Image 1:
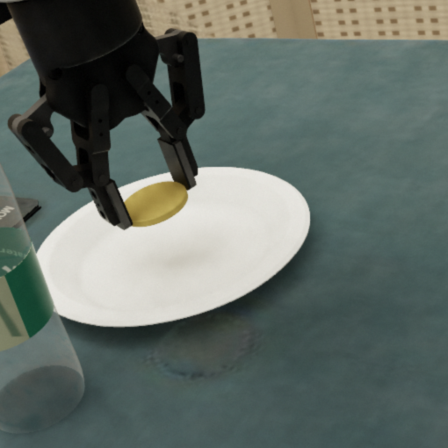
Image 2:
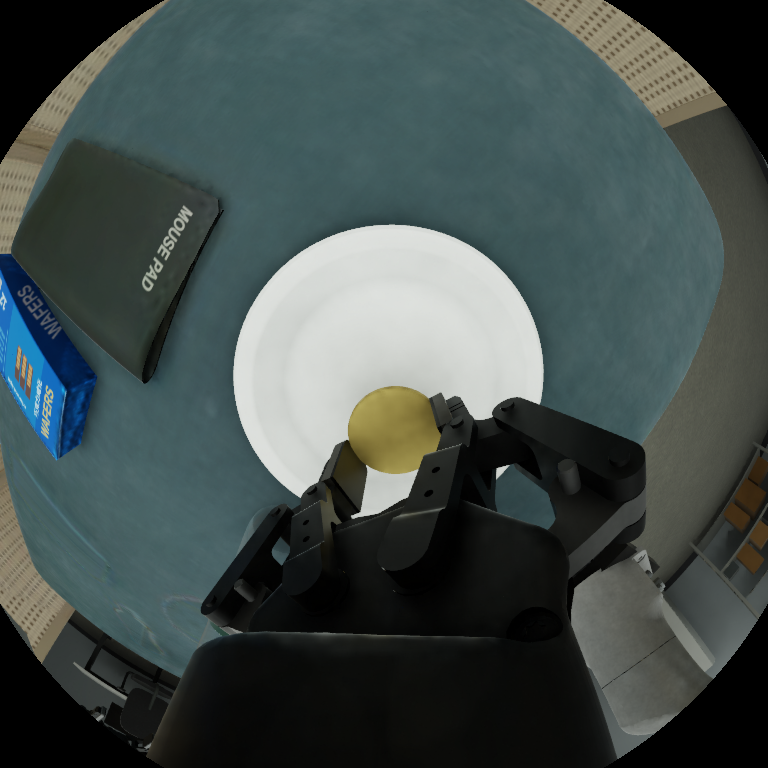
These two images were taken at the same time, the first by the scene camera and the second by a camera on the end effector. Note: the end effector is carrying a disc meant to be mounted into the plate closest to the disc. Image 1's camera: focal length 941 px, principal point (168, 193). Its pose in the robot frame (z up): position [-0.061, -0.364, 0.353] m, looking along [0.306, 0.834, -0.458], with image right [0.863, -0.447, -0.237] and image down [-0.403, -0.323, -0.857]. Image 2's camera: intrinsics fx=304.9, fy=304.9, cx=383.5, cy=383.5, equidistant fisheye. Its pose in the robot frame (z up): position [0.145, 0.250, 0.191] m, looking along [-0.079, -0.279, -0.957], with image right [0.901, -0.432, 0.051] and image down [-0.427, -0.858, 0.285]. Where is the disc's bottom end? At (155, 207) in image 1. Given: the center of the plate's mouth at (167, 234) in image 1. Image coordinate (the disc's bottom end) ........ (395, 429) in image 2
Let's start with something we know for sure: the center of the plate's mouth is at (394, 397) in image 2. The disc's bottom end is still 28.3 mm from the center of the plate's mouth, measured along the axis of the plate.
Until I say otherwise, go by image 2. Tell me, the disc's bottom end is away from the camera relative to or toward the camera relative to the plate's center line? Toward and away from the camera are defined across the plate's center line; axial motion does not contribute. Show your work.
Image 2: leading end at (395, 429), plate at (394, 397)
Image 1: leading end at (155, 207), plate at (167, 234)
Let g be the gap along the axis, d the offset away from image 2's camera, and s the offset to the right in image 2
s ≈ -3.7 mm
In image 2 it looks 16.6 mm out along the axis: 0.34 g + 0.94 d + 0.03 s = 16.6
In image 1 it looks 20.6 mm out along the axis: 0.87 g - 0.49 d + 0.06 s = 20.6
Solving: g = 28.2 mm, d = 7.6 mm
=> Away

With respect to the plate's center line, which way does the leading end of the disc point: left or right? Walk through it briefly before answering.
Leading end at (395, 429)
10 mm back along its center line: (395, 438)
If it were straight, that would be at (397, 438)
The difference has a component of 2.0 px left
At about 2.03 px/mm, that's 2.0 / 2.03 = 1.0 mm
Its back end leans asin(1.0 / 10) = 6° that way, so its leading end points right
=> Right

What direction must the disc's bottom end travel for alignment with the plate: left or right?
Right
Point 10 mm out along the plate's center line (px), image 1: (164, 222)
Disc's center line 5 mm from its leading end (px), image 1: (152, 201)
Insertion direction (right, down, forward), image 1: [0.24, 0.86, 0.46]
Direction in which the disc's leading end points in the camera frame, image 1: [0.33, 0.83, 0.46]
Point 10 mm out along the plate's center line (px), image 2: (396, 402)
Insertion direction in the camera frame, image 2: [-0.05, -0.29, 0.96]
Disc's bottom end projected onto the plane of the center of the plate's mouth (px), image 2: (391, 410)
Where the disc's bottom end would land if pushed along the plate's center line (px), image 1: (165, 241)
